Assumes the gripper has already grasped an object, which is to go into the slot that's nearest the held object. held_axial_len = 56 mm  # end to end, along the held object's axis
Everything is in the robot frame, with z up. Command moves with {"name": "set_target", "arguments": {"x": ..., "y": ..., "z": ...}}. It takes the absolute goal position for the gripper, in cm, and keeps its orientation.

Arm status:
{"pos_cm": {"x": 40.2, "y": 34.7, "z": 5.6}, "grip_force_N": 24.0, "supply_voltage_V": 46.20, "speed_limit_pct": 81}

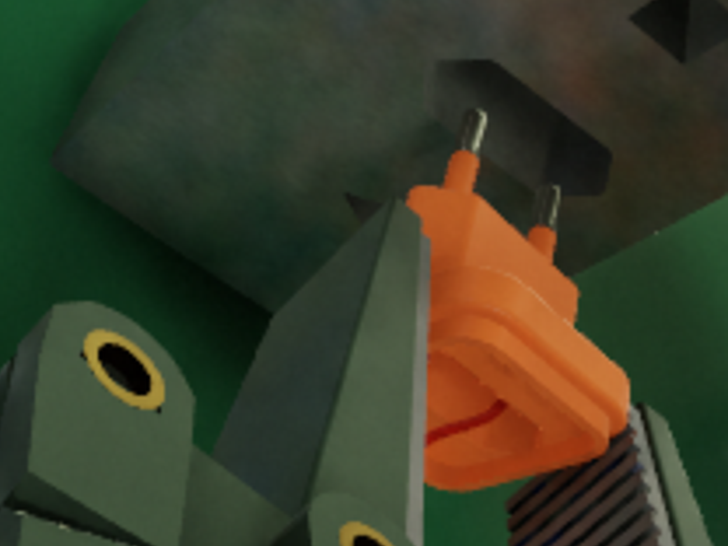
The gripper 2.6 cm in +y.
{"name": "set_target", "arguments": {"x": 40.2, "y": 37.3, "z": 5.6}}
